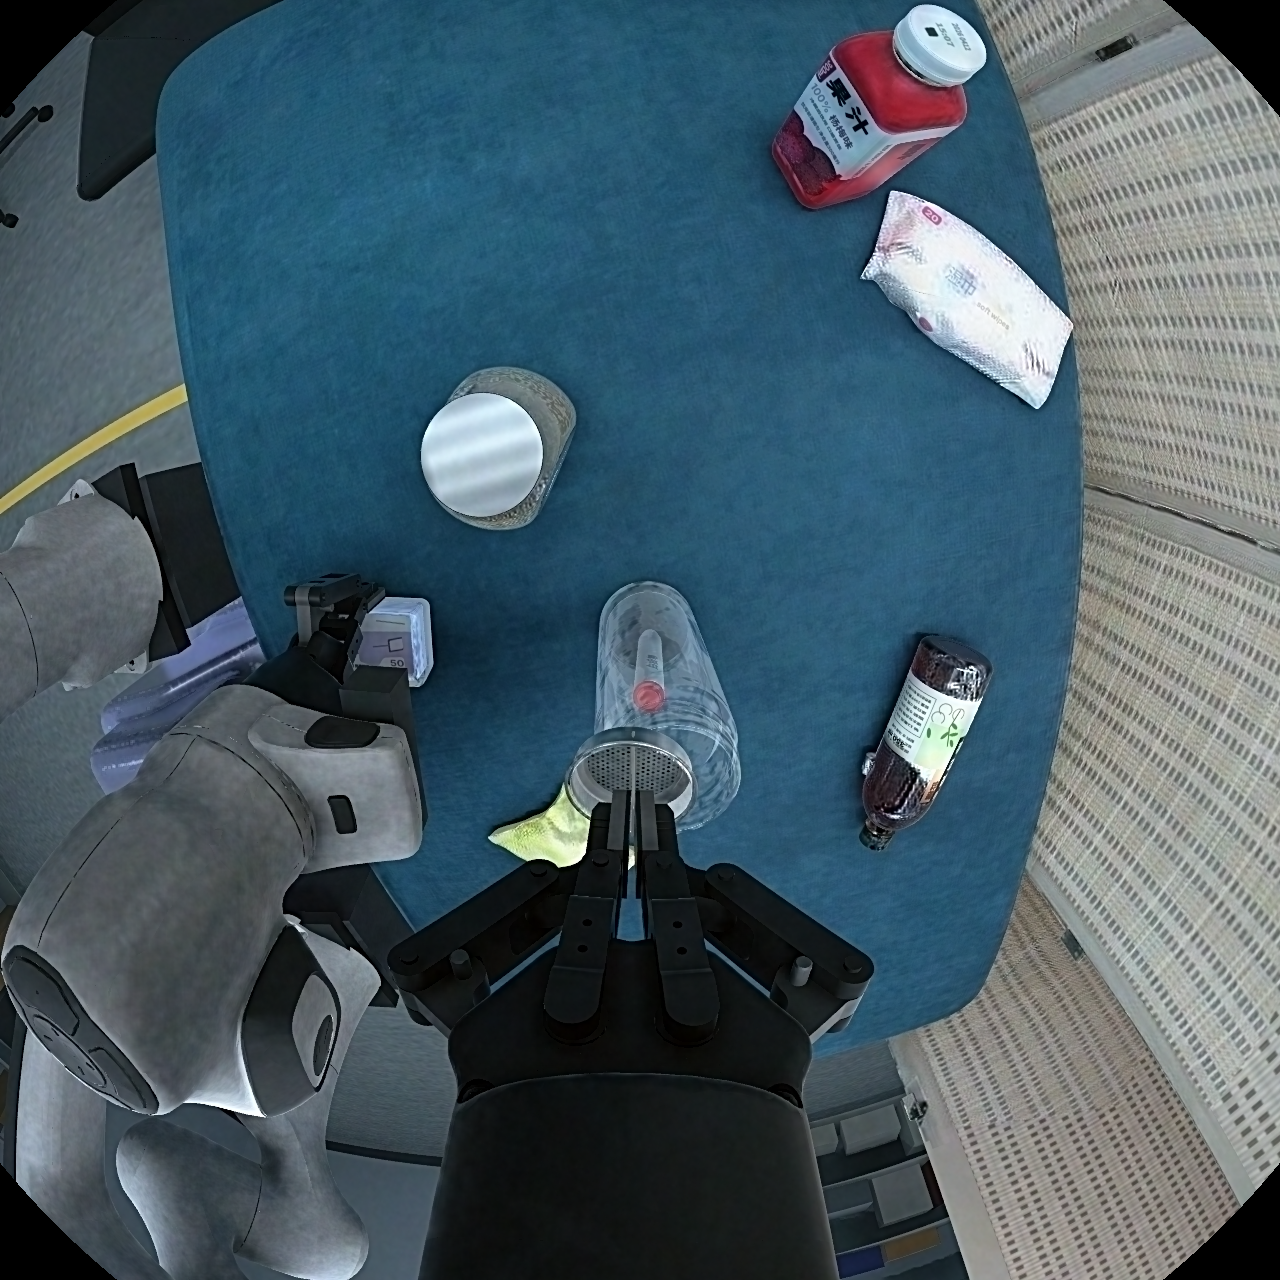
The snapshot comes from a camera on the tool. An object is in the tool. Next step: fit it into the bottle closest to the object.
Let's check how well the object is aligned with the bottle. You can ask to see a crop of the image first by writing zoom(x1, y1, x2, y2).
zoom(450, 540, 870, 960)
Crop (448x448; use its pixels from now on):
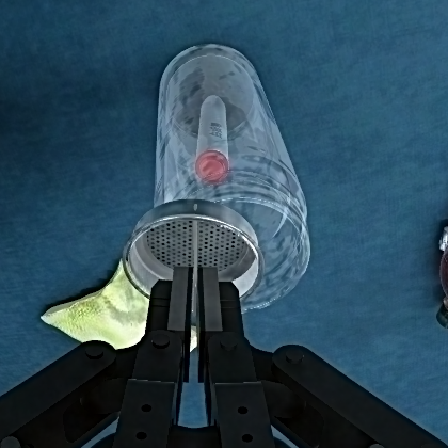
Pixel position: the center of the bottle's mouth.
(236, 259)
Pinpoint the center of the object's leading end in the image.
(195, 241)
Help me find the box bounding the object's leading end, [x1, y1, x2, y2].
[136, 196, 254, 280]
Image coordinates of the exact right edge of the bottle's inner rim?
(304, 251)
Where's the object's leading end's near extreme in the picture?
(187, 196)
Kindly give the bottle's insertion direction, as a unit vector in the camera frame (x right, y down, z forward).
[-0.05, -0.38, 0.92]
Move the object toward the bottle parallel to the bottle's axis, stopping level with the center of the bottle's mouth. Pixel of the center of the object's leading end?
(194, 232)
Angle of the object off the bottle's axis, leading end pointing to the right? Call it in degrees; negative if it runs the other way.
7
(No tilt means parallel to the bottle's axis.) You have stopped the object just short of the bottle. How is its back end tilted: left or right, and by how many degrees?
Left, 7°
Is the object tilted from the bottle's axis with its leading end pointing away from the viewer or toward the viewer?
toward
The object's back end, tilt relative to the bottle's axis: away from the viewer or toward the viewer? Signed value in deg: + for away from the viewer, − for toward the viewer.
9
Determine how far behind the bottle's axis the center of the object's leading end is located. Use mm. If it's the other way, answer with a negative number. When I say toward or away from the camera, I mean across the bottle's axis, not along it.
-16
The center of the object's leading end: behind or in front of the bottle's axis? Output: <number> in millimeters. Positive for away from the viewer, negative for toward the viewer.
-16
